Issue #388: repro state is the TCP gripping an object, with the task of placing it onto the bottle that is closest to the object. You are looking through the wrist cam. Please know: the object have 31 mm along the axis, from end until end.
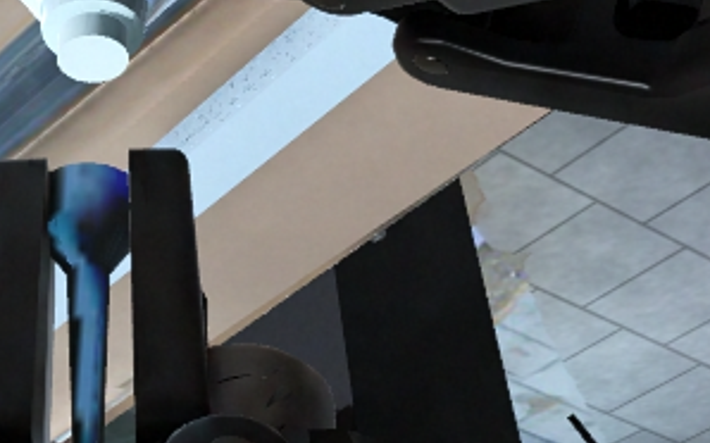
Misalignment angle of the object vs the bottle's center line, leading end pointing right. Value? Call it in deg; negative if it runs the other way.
0
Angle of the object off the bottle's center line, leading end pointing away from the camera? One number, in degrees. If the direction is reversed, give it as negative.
-1
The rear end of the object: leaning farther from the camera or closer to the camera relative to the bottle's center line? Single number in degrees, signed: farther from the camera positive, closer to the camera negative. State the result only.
1
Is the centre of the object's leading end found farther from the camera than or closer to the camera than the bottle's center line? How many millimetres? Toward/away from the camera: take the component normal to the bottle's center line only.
2 mm farther
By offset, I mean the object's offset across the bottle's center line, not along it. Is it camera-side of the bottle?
No.
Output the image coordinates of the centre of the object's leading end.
(88, 196)
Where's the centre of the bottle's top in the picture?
(92, 59)
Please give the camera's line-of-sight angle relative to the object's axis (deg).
56
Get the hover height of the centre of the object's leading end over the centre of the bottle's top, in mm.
19
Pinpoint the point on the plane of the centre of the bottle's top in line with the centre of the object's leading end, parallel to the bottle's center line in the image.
(90, 69)
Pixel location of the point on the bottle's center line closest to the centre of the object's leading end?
(90, 186)
